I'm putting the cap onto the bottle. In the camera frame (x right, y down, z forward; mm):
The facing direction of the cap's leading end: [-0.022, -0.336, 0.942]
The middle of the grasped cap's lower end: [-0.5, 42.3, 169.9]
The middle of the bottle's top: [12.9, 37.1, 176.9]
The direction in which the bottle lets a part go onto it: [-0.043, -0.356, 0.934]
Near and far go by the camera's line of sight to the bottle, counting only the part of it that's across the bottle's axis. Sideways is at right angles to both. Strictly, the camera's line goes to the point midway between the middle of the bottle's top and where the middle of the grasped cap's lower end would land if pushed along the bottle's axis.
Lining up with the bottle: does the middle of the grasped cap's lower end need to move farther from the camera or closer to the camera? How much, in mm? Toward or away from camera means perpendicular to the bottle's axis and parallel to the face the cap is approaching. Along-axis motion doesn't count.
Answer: Closer, 0.6 mm
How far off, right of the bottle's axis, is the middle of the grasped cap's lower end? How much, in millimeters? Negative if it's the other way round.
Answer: -13.9
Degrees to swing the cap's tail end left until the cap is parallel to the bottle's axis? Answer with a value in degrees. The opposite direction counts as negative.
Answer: -1.1
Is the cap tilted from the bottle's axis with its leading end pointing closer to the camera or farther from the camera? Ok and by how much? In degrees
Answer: Farther, 1.4°
